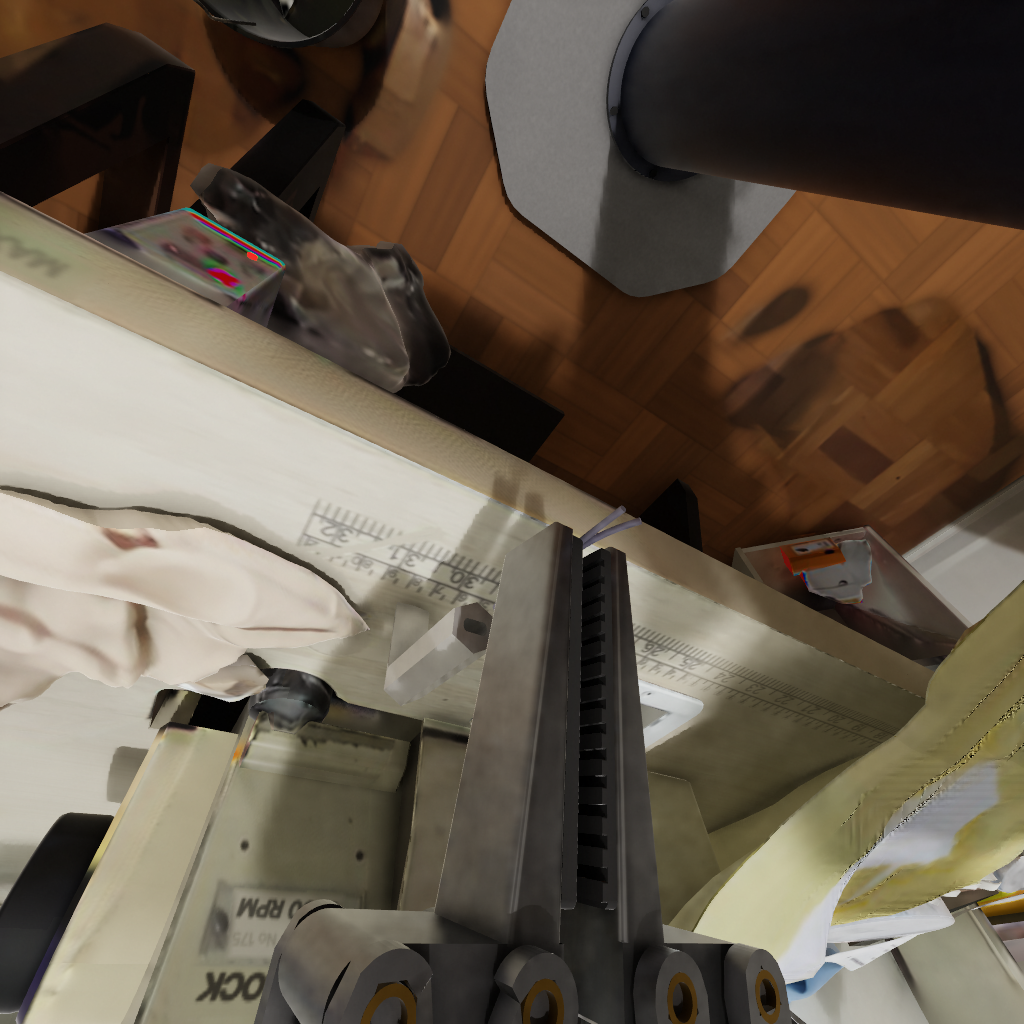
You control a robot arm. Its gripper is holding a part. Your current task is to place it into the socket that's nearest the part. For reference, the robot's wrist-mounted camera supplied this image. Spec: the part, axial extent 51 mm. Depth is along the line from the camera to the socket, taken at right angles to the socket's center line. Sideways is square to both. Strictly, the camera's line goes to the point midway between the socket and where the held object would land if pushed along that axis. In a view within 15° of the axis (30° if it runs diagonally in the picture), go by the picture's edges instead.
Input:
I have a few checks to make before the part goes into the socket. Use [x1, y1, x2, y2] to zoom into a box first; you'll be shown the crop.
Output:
[440, 560, 540, 660]
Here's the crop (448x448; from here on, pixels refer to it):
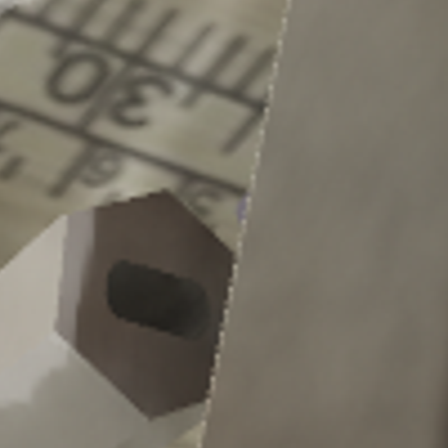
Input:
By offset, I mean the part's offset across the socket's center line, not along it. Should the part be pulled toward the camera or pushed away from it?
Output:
pulled
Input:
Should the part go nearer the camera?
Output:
Yes
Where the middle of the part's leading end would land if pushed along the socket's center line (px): (184, 285)
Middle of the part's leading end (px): (254, 230)
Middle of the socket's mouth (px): (158, 300)
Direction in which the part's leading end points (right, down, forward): [-0.54, 0.54, 0.64]
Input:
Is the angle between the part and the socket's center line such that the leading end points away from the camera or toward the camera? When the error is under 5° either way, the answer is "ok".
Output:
ok
